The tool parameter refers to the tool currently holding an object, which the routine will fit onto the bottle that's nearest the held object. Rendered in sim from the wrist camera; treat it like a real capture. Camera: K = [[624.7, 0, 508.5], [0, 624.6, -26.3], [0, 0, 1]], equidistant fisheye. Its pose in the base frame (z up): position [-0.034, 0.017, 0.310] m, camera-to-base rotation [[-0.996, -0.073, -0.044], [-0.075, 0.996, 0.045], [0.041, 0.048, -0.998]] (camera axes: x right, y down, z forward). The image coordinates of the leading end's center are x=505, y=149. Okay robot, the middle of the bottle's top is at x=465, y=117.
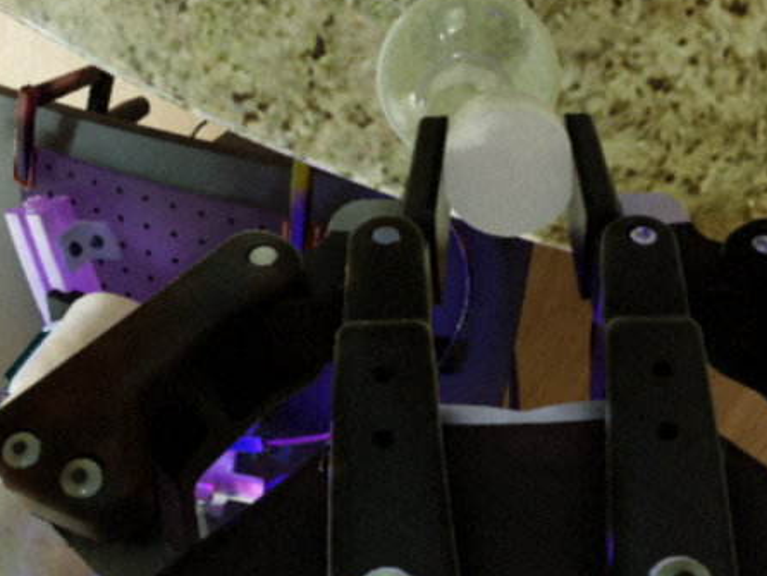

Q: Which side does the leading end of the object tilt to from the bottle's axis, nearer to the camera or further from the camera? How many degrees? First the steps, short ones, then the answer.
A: If it were straight, the object would be seen about 19° from end-on
It's seen about 17° from end-on
Its back end leans 19 - 17 = 2° nearer to the camera, so its leading end points further from the camera
Final answer: 2 degrees further

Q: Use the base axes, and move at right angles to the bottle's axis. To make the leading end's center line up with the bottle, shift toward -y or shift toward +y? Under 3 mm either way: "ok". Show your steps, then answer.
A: Move to the right ≈ -9.6 mm, along [-1.00, -0.07, 0.00]
Move further from the camera ≈ -2.4 mm, along [-0.07, 1.00, 0.00]
y: -9.6 × -0.07 + -2.4 × 1.0 = -1.7 mm
Final answer: ok

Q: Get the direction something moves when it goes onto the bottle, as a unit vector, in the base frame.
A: [0.00, 0.00, -1.00]

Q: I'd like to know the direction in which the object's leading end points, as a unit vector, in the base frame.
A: [0.00, 0.03, -1.00]

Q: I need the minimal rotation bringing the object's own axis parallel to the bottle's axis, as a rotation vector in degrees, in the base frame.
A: [-2, 0, 0]

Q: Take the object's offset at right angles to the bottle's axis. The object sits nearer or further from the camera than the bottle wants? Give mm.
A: Further, 2.4 mm.

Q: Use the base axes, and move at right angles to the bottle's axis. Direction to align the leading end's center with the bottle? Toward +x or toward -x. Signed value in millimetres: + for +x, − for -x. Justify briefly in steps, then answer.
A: Move to the right ≈ -9.6 mm, along [-1.00, -0.07, 0.00]
Move further from the camera ≈ -2.4 mm, along [-0.07, 1.00, 0.00]
x: -9.6 × -1.0 + -2.4 × -0.07 = 9.8 mm
Final answer: 9.8
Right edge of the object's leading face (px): x=567, y=148
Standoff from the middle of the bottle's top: 17.9 mm
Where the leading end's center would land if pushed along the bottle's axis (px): x=503, y=126
